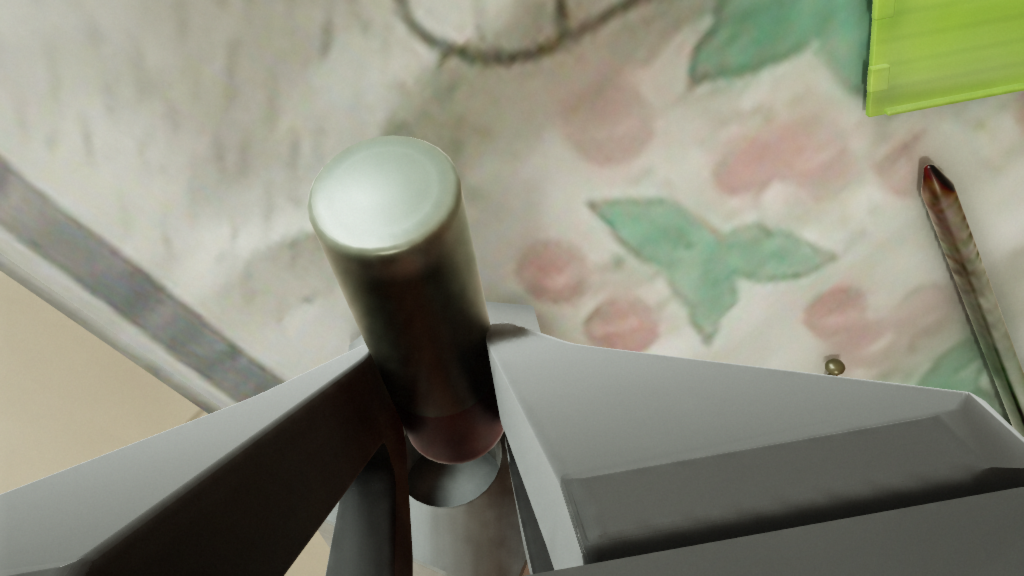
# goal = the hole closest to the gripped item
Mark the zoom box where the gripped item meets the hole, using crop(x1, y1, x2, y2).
crop(250, 136, 690, 576)
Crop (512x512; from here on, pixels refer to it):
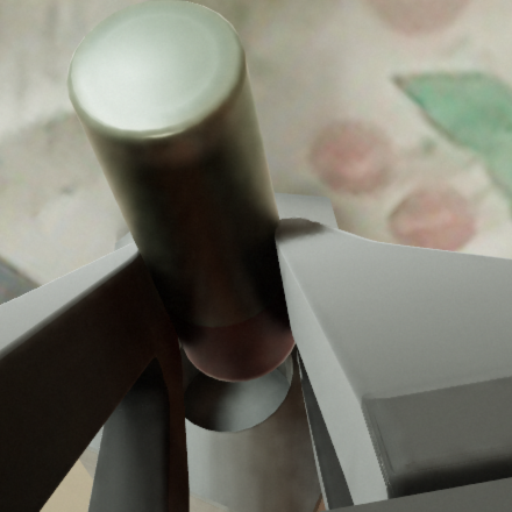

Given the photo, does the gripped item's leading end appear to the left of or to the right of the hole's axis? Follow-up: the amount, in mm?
right, 2.5 mm

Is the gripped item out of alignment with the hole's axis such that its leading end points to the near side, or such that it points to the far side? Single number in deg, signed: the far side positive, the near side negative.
-1

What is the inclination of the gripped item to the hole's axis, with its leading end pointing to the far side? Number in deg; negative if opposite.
-1

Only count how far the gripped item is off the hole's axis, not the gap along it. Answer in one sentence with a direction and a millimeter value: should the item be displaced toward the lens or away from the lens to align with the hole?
It should be displaced 2.2 mm toward the lens.

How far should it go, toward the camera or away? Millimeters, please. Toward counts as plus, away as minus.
+2.2 mm

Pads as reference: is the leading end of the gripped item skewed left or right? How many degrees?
0°

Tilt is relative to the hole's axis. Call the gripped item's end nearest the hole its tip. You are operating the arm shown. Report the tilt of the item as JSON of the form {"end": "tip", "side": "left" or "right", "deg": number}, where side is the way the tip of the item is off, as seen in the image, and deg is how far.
{"end": "tip", "side": "right", "deg": 3}

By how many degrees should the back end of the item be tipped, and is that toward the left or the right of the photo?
3°, toward the right.
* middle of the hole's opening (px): (228, 369)
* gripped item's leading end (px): (242, 331)
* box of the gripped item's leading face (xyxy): [186, 281, 298, 385]
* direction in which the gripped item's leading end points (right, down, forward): [0.09, 0.54, 0.83]
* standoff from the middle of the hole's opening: 4.8 mm
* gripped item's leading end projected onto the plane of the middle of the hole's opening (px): (245, 348)
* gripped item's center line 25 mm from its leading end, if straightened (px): (222, 225)
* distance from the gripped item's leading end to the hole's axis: 3.3 mm
